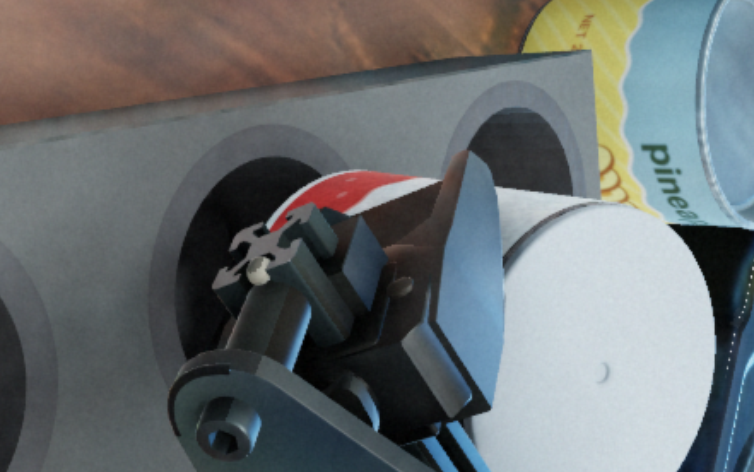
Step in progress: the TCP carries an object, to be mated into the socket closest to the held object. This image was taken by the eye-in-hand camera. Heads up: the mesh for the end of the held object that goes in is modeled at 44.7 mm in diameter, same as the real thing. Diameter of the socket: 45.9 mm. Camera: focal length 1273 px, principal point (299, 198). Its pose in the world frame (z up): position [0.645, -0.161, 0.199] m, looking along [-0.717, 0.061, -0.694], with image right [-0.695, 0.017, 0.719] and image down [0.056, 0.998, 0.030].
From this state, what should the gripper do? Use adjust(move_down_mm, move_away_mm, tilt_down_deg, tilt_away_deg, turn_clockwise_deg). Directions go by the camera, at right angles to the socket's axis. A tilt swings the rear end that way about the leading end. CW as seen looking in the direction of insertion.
adjust(-0.5, -4.5, -6, 14, 0)
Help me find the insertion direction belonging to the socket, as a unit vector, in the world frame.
[0.00, 0.00, -1.00]
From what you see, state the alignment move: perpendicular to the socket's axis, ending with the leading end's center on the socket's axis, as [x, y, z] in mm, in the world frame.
[4.3, -1.3, 0.0]
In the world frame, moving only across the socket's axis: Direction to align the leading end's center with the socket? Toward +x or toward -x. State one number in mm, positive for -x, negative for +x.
-4
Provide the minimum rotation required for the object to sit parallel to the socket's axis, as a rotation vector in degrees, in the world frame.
[3, -14, 0]
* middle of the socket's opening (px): (274, 286)
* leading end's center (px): (348, 297)
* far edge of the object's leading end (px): (446, 311)
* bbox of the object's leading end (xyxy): [235, 169, 449, 423]
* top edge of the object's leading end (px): (369, 170)
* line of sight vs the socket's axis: 45°
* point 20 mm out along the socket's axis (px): (359, 296)
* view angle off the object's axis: 36°
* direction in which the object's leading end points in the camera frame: [-0.53, -0.10, 0.85]
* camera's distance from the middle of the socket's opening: 22.5 cm
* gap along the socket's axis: 13 mm
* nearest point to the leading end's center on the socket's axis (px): (330, 292)
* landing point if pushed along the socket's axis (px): (291, 291)
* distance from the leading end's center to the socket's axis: 5 mm
